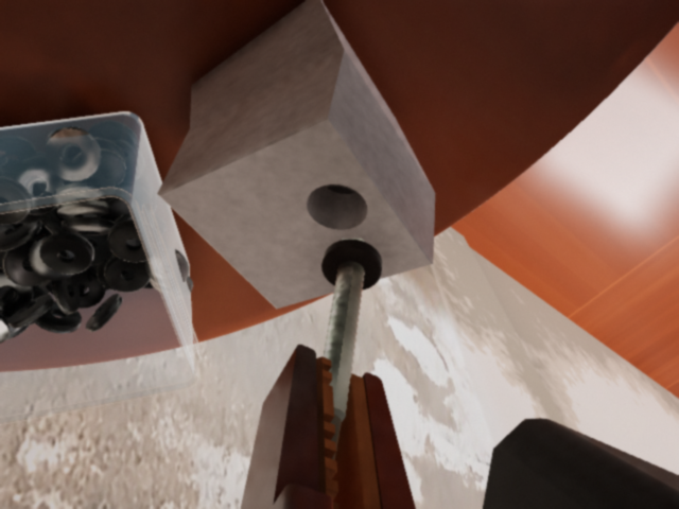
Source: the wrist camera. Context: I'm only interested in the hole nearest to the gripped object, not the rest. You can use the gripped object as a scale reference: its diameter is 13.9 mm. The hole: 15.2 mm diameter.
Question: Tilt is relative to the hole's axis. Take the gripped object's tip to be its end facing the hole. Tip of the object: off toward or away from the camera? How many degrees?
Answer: Away, 5.7°

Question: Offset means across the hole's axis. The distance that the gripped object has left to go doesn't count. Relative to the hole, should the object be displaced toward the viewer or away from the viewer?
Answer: Toward the viewer

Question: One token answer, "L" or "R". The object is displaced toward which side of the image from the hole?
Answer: R

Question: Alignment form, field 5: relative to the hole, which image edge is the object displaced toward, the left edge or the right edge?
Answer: Right edge

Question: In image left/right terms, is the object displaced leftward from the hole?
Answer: No
